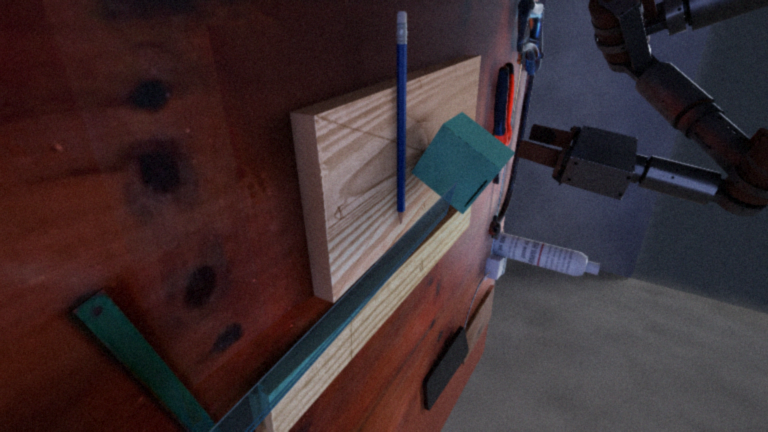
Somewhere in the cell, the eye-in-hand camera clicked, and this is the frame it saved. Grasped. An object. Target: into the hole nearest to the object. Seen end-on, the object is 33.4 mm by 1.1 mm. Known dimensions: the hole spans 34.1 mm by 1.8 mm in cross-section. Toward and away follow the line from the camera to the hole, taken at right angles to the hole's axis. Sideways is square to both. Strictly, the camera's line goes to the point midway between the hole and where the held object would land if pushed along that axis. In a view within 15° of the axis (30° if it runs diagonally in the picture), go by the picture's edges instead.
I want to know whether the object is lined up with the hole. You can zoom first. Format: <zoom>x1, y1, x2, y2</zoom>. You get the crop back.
<zoom>370, 140, 500, 270</zoom>
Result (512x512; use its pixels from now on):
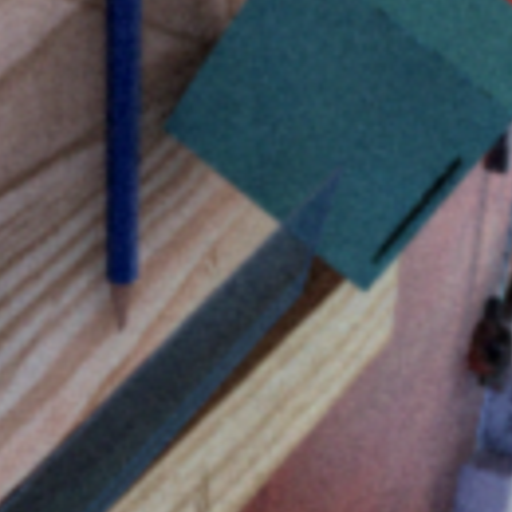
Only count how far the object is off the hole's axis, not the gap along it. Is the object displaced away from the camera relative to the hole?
Yes
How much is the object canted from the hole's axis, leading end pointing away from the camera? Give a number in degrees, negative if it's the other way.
0
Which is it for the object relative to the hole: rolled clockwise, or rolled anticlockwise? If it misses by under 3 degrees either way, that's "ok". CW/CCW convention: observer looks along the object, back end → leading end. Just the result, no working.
anticlockwise
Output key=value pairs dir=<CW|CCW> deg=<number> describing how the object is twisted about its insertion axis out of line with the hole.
dir=CCW deg=17
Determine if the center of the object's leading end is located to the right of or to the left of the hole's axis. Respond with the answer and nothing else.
left
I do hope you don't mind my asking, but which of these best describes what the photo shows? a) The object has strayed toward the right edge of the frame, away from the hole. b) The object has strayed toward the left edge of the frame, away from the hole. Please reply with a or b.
b
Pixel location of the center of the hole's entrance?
[414, 212]
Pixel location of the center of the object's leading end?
[320, 230]
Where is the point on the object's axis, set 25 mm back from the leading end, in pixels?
[274, 279]
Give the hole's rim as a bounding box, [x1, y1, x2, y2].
[368, 155, 464, 265]
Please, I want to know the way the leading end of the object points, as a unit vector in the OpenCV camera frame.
[0.50, -0.43, 0.75]
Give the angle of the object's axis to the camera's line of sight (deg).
33
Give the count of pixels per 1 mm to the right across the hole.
4.6
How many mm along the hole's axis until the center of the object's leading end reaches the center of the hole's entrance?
18 mm
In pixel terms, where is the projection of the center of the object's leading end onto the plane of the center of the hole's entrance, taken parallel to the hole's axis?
[350, 198]
